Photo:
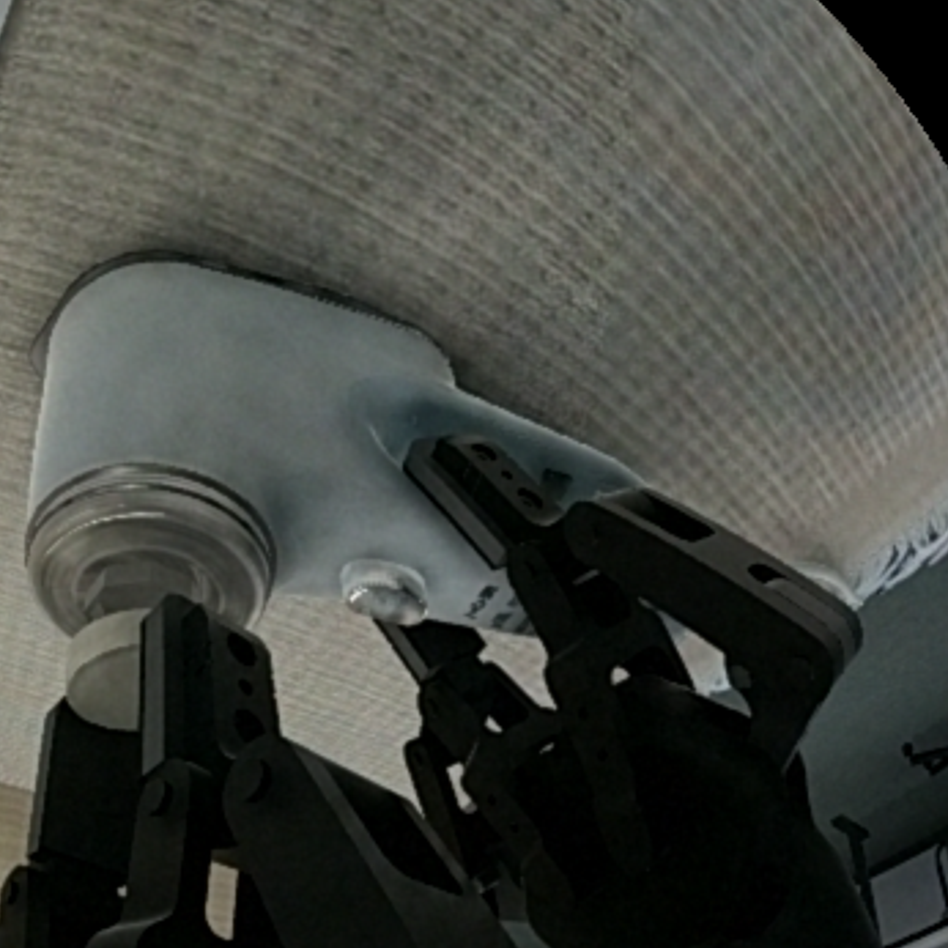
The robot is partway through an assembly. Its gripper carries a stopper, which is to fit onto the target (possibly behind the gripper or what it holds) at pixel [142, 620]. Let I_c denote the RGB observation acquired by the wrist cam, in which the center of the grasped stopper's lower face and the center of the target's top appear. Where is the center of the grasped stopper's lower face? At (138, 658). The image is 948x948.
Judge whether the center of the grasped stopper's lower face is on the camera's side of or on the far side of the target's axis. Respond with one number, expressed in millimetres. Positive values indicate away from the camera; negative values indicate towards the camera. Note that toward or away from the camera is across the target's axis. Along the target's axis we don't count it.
3
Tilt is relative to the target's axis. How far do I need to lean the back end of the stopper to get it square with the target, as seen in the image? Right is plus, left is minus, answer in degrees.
-11°
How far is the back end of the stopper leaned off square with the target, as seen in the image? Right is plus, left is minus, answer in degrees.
11°
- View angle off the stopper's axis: 53°
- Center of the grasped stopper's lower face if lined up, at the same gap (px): (139, 650)
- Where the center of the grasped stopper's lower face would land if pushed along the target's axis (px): (141, 629)
